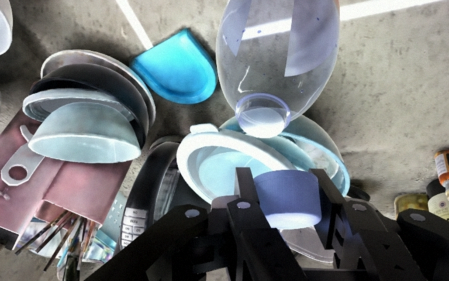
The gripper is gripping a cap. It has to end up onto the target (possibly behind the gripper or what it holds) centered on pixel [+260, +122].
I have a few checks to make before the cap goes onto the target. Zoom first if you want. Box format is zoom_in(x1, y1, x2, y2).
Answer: zoom_in(210, 80, 370, 240)
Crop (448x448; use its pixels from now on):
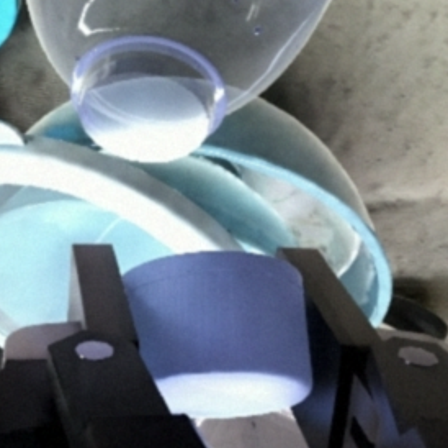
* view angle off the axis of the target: 48°
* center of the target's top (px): (142, 119)

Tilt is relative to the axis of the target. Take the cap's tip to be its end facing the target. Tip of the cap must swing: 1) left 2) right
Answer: 2

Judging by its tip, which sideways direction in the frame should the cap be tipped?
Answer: Right

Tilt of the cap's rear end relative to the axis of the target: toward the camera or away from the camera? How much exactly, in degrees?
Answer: away, 12°

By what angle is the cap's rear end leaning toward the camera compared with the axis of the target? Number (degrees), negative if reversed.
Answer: -12
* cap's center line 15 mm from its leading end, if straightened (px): (197, 366)
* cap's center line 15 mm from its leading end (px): (214, 375)
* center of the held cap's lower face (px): (207, 285)
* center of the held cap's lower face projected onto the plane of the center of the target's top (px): (226, 122)
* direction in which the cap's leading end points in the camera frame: [0.01, -0.89, 0.46]

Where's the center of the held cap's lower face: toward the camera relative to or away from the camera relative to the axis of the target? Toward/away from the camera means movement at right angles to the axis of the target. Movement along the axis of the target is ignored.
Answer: toward

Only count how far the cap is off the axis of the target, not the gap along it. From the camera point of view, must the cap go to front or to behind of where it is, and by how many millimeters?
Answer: To behind, 3 mm
